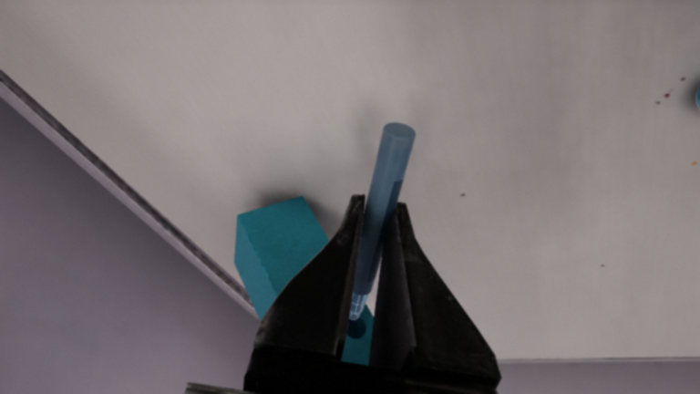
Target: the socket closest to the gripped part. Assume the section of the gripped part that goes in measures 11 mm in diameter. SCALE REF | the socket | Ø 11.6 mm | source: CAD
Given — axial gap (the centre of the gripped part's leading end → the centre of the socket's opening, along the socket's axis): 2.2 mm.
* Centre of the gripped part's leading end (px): (350, 323)
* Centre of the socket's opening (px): (355, 327)
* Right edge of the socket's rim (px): (366, 328)
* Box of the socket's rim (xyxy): [343, 315, 366, 338]
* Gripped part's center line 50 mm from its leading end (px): (369, 248)
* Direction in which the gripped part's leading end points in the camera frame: [-0.16, 0.80, 0.58]
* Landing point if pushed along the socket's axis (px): (349, 324)

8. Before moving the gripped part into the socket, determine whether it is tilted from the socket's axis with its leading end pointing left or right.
Right

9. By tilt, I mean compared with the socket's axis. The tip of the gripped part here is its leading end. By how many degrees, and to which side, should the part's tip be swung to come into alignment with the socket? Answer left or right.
4 degrees, left

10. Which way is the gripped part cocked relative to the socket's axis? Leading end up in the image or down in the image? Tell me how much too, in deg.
Down, 15 degrees

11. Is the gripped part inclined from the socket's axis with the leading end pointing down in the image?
Yes

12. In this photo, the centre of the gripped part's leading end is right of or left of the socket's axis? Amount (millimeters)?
Left, 2.6 mm
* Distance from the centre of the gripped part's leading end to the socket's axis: 2.8 mm
